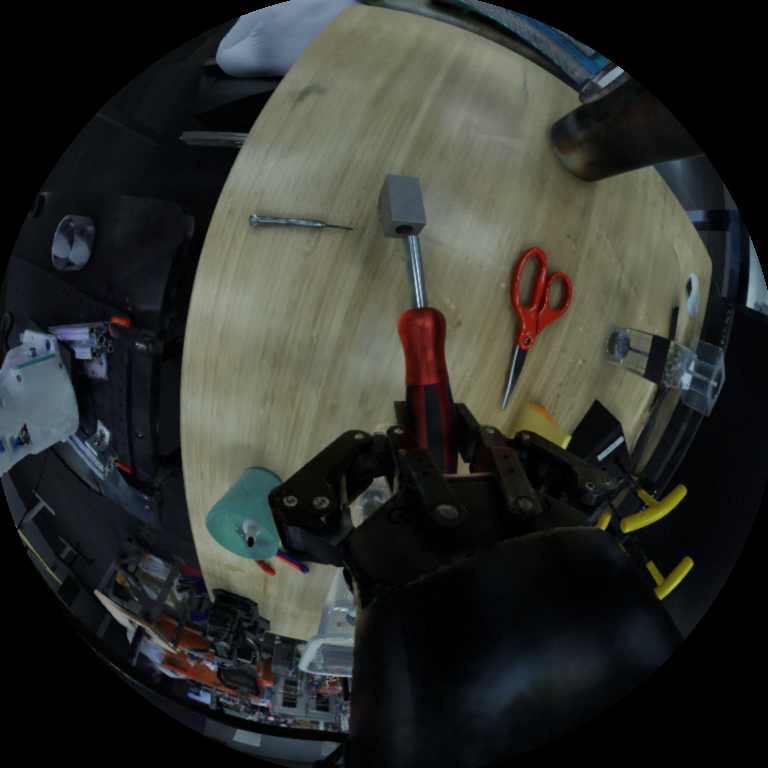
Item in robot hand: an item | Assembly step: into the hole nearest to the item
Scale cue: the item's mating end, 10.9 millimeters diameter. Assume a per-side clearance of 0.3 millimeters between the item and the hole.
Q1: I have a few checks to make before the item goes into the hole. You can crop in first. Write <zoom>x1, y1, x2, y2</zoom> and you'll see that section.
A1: <zoom>350, 190, 450, 290</zoom>
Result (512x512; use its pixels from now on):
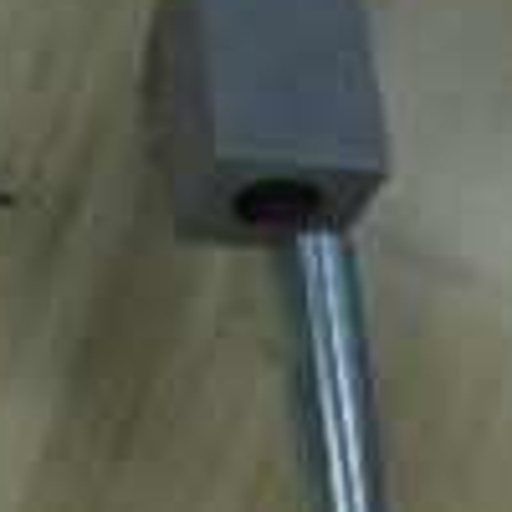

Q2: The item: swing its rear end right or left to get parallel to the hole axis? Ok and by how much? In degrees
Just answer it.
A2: left, 0.6°

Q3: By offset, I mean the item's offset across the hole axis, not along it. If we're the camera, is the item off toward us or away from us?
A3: away from us

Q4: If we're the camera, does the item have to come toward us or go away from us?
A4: toward us

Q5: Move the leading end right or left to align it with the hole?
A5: left

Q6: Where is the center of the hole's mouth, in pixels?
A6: (277,203)

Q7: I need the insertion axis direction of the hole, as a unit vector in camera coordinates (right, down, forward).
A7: [-0.08, -1.00, -0.01]

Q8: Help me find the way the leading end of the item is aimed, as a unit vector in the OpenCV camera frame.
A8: [-0.09, -0.99, -0.04]

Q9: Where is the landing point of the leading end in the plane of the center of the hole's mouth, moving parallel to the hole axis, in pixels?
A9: (306,227)
